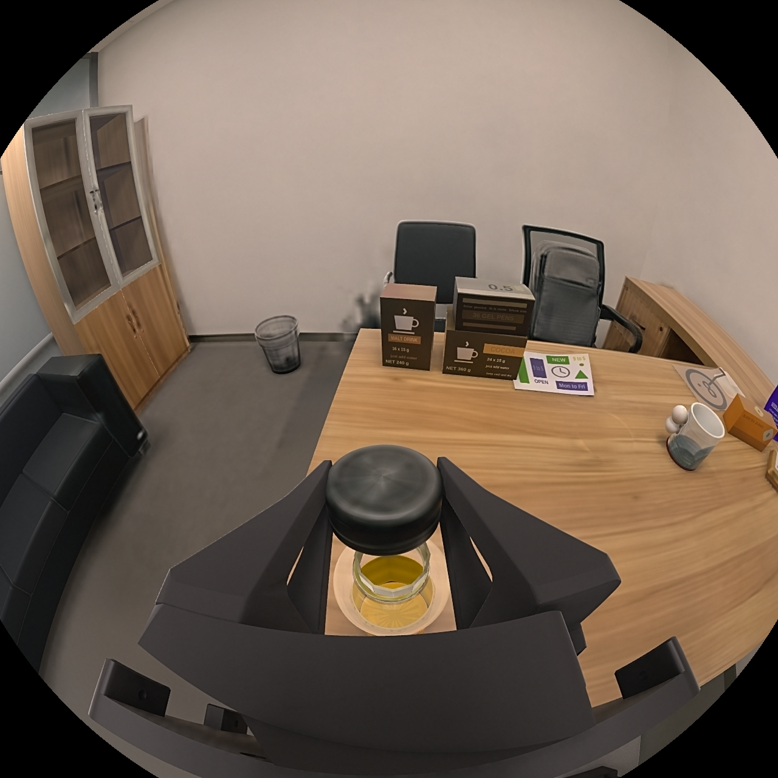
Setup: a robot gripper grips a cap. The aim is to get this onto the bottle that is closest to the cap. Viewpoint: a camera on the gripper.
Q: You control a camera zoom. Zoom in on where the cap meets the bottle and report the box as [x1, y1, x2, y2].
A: [290, 440, 480, 630]
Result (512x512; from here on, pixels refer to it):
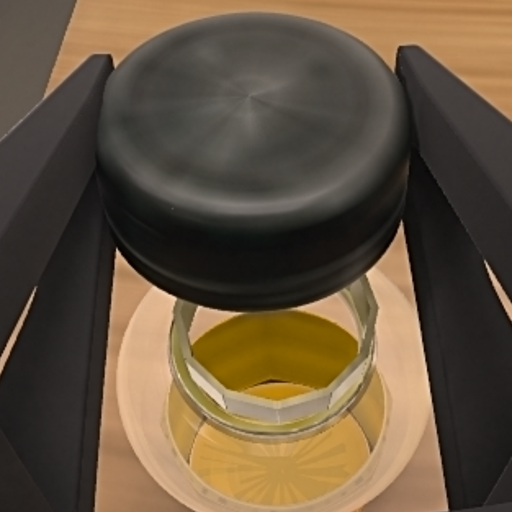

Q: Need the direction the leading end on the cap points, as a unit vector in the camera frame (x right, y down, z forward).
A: [0.02, 0.89, 0.45]

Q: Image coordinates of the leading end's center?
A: (253, 190)

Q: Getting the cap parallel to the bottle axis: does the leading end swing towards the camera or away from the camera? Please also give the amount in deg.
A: away, 14.4°

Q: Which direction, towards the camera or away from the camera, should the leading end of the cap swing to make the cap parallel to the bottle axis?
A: away

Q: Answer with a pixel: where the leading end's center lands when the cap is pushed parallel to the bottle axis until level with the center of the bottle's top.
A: (260, 284)

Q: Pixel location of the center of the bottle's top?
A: (275, 312)

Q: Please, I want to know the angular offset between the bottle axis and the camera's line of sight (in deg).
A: 18.3°

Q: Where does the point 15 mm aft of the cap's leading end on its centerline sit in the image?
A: (250, 114)

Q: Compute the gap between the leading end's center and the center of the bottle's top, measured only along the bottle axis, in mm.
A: 38.7 mm

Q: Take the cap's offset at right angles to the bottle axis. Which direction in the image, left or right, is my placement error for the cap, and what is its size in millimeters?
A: Left, 2.3 mm

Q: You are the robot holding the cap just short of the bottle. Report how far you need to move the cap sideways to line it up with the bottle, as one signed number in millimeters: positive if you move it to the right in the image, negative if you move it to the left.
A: +2.3 mm

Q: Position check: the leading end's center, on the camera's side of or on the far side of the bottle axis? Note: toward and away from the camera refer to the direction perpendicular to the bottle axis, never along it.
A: far side

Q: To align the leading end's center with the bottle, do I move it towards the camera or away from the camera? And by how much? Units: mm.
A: towards, 5.4 mm

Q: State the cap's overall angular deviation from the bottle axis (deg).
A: 14.4°
